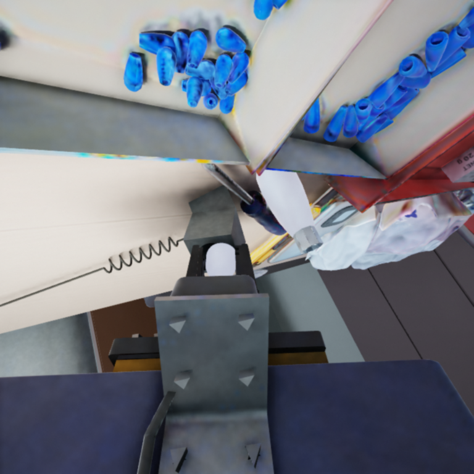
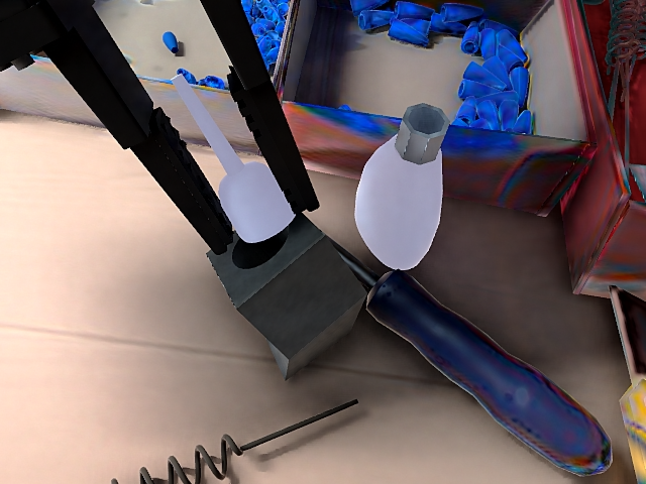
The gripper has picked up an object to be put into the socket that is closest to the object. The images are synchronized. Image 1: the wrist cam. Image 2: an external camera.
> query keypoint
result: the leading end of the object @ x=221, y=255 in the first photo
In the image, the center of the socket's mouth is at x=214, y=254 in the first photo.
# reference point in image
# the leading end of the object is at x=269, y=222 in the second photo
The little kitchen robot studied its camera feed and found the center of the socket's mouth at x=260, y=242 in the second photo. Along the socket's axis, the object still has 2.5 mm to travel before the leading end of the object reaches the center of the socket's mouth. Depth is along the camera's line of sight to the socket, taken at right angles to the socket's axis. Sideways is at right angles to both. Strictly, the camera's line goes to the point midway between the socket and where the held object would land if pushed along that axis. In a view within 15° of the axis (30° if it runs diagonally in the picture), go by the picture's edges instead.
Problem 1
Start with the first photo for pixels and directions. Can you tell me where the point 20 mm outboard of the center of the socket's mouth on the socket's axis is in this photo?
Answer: x=208, y=279
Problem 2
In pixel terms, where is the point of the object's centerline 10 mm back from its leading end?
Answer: x=220, y=265
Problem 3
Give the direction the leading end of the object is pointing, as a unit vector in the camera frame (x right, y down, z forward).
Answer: [0.01, -0.55, 0.84]
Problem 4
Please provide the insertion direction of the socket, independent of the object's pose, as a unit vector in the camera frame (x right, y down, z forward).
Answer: [0.09, -0.66, 0.75]
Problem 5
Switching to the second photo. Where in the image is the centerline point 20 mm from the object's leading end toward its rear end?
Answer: x=231, y=163
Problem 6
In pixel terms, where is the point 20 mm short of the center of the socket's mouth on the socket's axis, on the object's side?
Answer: x=217, y=193
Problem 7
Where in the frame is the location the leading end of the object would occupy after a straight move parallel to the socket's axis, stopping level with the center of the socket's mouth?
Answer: x=274, y=228
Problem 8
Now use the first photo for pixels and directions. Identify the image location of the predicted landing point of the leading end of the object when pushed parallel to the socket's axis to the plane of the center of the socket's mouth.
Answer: x=222, y=252
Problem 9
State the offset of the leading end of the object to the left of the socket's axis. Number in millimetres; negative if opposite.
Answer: -4.7
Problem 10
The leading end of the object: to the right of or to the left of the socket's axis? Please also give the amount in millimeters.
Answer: 4.7 mm right
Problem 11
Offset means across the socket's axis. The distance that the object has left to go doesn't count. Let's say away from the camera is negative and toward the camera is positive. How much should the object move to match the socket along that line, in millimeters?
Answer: -3.3 mm
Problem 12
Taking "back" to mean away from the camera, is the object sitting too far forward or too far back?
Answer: too far forward
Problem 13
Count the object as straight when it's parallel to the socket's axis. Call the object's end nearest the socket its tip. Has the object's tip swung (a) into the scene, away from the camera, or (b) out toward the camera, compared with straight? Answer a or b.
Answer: a
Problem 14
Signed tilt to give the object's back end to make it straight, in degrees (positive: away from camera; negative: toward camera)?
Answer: +9°
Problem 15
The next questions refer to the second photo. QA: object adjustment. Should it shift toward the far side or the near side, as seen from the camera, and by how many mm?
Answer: Near side, 1.1 mm
